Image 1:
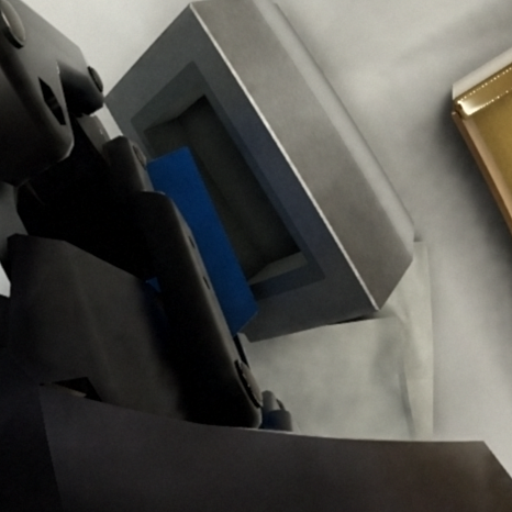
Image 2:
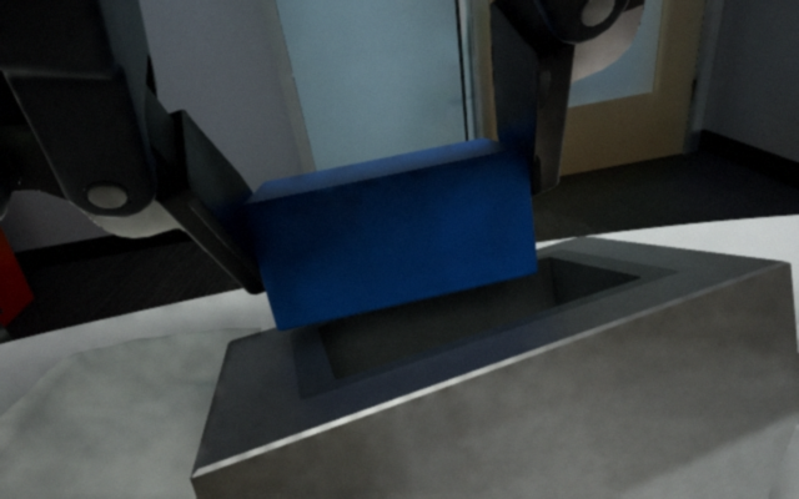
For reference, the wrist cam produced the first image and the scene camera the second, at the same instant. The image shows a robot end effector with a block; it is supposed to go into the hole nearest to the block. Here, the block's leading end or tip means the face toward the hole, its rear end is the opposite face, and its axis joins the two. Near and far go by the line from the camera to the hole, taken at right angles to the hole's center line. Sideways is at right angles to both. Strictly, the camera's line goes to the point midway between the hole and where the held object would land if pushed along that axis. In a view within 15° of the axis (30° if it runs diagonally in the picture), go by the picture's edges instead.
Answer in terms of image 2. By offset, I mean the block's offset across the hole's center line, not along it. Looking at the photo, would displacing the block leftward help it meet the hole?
No
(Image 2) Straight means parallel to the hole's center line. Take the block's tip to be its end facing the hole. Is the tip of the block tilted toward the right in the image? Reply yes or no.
no
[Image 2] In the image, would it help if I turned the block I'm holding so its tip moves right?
Yes
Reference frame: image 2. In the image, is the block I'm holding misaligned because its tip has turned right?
No
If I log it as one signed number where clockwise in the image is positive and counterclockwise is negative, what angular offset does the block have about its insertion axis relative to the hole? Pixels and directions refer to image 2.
9.9°
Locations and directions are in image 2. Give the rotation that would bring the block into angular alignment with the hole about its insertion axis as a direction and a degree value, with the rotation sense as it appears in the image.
anticlockwise 9.9 deg
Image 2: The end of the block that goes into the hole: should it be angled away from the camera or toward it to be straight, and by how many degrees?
Toward the camera, 8.8°
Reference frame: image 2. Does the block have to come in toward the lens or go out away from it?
in
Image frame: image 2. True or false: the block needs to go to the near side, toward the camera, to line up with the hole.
True
